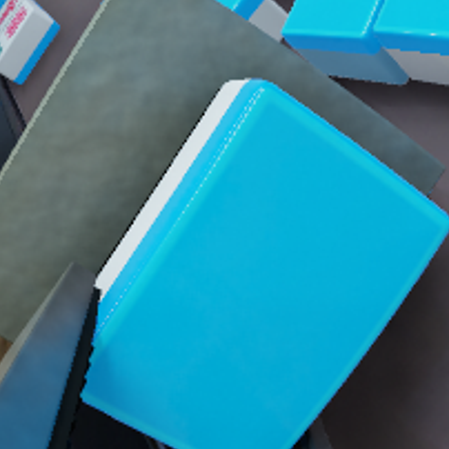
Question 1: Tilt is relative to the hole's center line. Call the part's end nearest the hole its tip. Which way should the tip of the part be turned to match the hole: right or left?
Right
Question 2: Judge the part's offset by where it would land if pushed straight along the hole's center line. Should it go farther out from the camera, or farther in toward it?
Farther out from the camera, 1.8 mm.
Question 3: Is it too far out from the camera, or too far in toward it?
Too far in toward the camera, 1.8 mm.
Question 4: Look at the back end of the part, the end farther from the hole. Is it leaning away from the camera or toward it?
Toward it
